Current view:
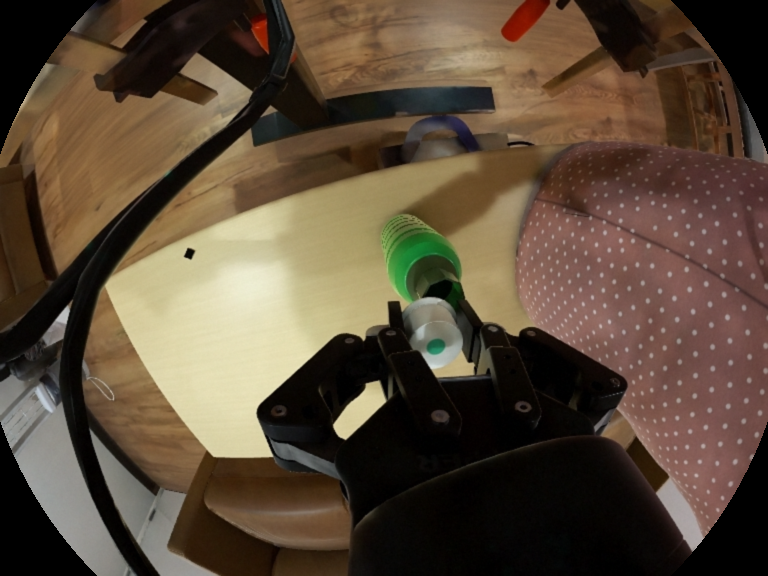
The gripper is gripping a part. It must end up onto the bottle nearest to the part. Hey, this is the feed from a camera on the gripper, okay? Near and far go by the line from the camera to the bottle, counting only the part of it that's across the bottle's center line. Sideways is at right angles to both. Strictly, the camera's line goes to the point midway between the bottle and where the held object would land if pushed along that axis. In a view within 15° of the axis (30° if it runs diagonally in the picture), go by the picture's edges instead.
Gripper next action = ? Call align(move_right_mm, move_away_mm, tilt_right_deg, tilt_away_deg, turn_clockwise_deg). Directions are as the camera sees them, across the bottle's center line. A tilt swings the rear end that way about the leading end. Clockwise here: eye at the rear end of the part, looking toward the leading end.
align(15.8, -2.1, 0, -1, 0)
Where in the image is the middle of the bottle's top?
[443, 299]
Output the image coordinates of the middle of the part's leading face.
[427, 324]
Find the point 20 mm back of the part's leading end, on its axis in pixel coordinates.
[434, 343]
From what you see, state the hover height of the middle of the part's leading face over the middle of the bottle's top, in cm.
1.47 cm
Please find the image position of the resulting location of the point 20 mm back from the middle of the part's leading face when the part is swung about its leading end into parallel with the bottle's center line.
[434, 342]
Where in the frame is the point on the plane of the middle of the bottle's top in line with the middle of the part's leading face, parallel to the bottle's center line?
[422, 313]
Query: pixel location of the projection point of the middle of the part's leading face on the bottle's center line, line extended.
[449, 309]
